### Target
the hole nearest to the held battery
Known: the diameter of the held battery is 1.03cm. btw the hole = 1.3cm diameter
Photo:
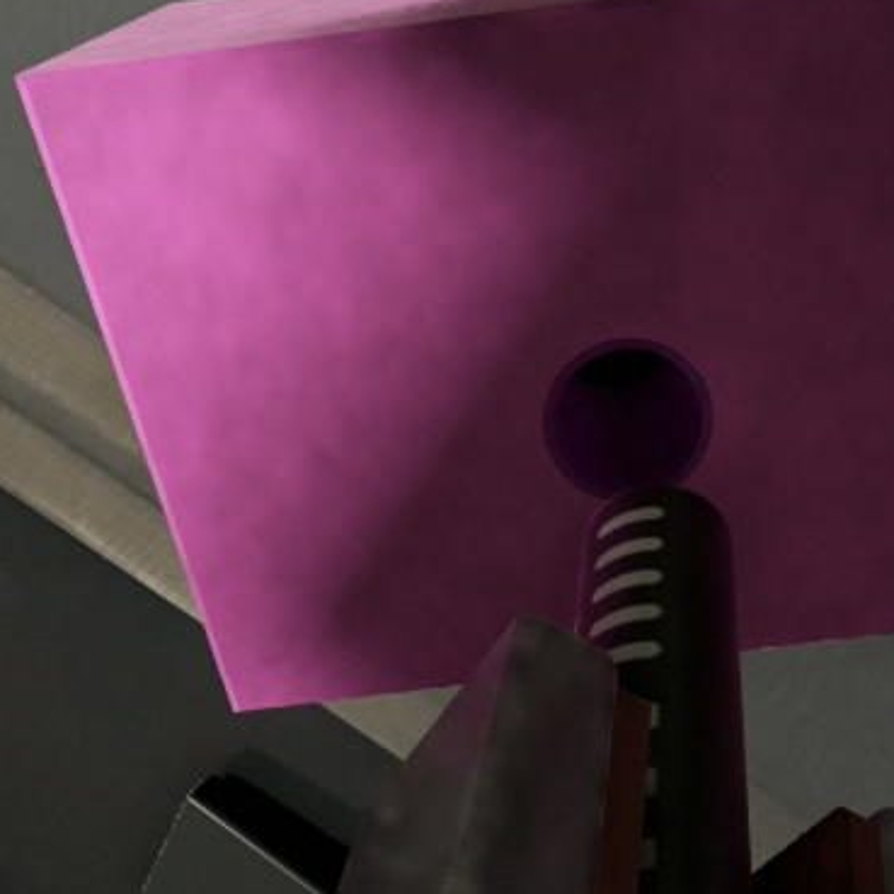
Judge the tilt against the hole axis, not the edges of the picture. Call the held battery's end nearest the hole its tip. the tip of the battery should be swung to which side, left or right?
left
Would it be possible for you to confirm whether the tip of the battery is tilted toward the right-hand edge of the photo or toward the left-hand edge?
It is tilted toward the right-hand edge.
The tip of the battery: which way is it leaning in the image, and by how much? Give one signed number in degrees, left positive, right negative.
-6°
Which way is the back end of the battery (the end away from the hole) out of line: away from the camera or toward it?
Away from the camera
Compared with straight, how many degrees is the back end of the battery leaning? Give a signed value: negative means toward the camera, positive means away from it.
+6°
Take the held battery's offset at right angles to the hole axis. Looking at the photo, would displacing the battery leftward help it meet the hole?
Yes
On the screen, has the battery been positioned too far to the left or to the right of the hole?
It has been positioned too far to the right.
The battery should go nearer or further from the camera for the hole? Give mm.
Further, 2.0 mm.
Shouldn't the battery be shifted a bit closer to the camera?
No
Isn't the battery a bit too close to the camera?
Yes
